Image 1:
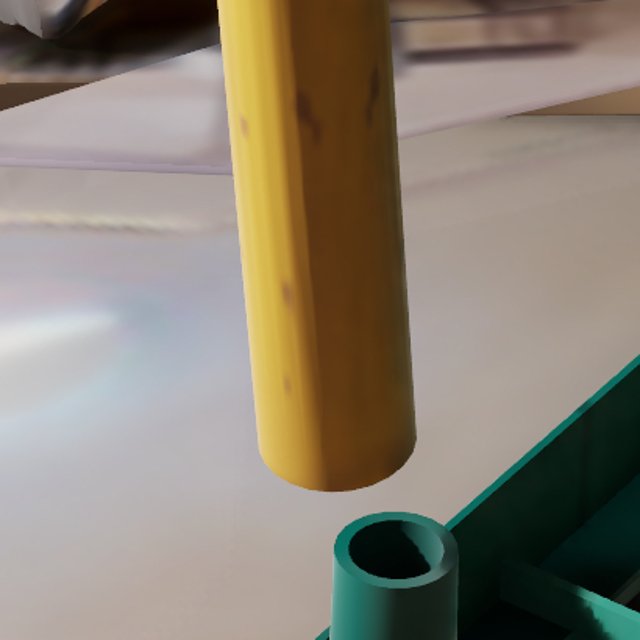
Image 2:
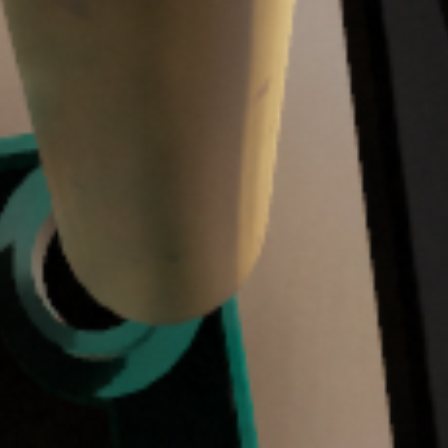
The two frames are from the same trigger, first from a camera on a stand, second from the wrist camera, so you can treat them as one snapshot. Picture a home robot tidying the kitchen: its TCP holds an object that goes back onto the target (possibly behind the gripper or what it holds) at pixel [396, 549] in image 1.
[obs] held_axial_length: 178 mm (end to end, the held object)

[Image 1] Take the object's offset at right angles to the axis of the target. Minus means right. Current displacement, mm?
8 mm
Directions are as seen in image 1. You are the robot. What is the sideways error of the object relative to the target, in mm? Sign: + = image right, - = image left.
-8 mm
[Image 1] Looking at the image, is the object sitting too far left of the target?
Yes
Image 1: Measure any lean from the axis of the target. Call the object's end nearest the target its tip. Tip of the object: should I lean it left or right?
Left.
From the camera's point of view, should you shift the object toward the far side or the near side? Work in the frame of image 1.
The near side
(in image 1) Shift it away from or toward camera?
Toward
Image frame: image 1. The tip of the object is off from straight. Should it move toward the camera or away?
toward
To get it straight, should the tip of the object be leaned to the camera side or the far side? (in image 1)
Lean it 5.3° to the camera side.
